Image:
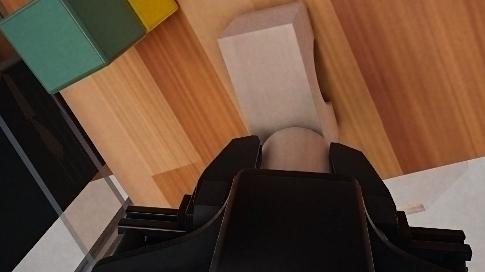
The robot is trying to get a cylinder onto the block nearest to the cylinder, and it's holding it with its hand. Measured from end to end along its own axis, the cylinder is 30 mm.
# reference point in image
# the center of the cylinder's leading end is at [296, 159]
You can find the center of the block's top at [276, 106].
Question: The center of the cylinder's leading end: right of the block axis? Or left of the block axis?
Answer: Right
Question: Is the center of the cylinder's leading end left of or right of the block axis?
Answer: Right
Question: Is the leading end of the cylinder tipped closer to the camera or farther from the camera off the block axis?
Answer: Farther
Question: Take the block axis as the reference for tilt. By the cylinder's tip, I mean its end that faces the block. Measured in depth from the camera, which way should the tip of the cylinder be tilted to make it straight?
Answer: Toward the camera
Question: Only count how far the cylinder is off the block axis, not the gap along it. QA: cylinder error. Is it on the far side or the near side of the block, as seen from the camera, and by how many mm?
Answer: Far side, 17.3 mm
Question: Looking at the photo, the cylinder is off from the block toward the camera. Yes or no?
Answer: No
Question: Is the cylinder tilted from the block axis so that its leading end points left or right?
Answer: Left
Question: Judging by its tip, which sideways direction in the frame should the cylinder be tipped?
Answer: Right
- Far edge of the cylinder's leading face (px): [286, 188]
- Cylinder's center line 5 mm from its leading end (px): [296, 166]
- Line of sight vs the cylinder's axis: 31°
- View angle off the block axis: 31°
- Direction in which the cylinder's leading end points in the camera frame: [0.07, -0.40, 0.92]
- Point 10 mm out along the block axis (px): [271, 119]
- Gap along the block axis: 3.7 mm
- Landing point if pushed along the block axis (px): [297, 153]
